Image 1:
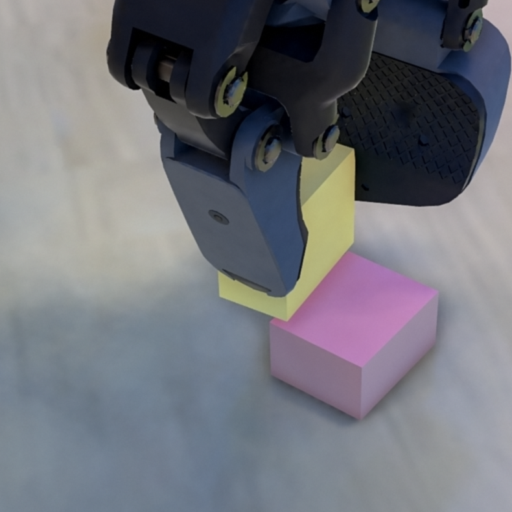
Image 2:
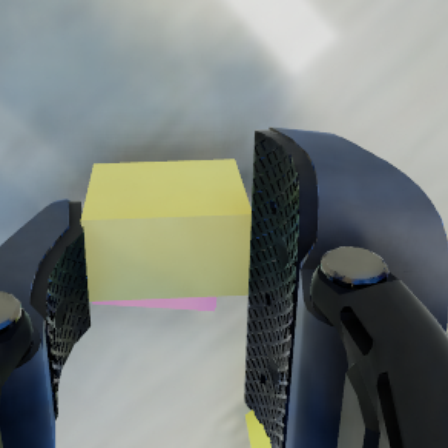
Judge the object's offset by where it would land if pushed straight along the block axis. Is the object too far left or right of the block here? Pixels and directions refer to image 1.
left
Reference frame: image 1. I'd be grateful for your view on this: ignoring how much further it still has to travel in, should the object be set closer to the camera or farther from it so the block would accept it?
closer
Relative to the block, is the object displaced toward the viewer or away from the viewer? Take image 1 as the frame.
Away from the viewer
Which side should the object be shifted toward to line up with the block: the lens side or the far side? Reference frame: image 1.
the lens side
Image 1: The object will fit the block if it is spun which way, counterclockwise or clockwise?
clockwise
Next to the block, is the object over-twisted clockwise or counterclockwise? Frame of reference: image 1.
counterclockwise
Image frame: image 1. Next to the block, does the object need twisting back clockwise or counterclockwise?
clockwise
